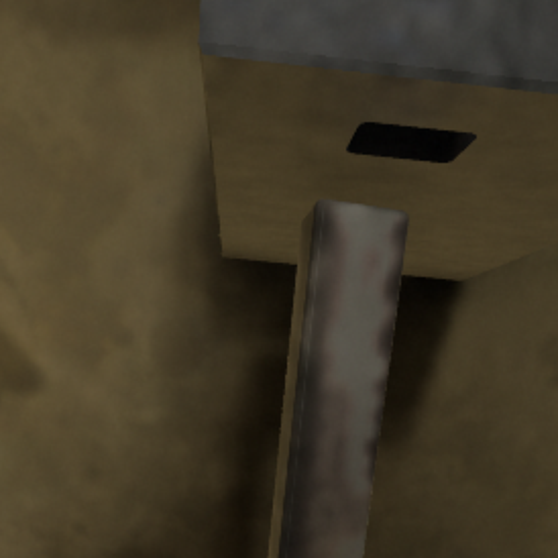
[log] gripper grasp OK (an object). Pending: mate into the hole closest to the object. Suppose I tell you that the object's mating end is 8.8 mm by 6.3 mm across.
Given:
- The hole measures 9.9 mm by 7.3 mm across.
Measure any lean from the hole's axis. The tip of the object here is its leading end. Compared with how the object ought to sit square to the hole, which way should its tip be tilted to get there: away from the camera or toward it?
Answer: Toward it
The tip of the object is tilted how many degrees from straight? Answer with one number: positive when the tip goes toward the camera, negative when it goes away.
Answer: -3°
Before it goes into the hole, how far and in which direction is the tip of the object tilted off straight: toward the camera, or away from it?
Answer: 3° away from the camera
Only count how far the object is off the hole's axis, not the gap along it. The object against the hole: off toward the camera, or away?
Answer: away
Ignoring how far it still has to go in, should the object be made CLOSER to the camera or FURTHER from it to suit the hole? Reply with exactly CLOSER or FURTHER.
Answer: CLOSER
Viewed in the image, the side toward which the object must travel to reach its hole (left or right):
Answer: Right
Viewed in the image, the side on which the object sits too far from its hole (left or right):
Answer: Left
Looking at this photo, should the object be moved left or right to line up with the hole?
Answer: It should be moved right.
